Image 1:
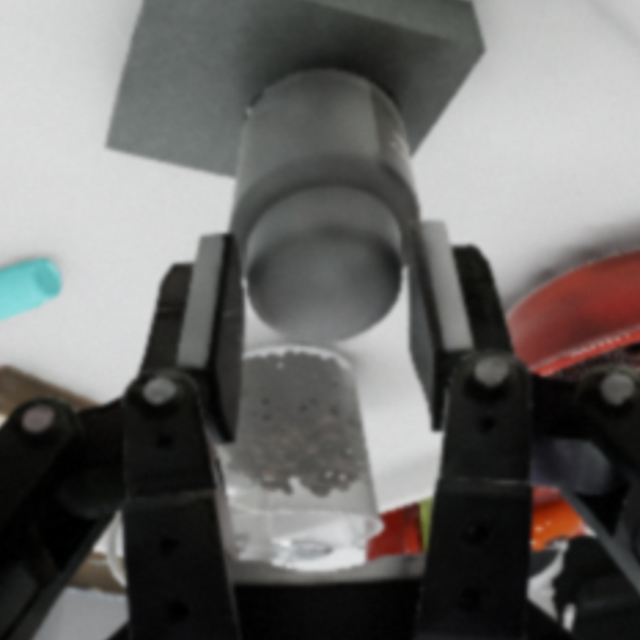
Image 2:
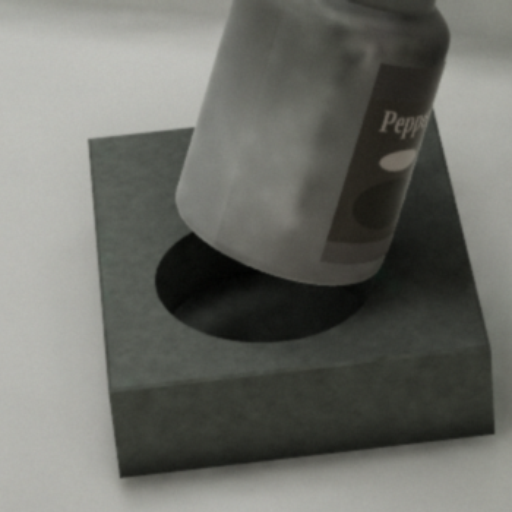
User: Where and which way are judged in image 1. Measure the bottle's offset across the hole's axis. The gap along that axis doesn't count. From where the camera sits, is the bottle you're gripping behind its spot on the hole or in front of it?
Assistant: In front
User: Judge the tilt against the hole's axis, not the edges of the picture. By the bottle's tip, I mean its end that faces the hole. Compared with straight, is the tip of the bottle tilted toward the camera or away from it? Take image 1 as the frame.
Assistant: The tip is tilted 24° away from the camera.
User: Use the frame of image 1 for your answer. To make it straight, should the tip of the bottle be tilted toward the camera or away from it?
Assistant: The tip should be tilted 24° toward the camera.
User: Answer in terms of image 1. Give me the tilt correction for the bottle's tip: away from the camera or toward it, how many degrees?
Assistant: Toward the camera, 24°
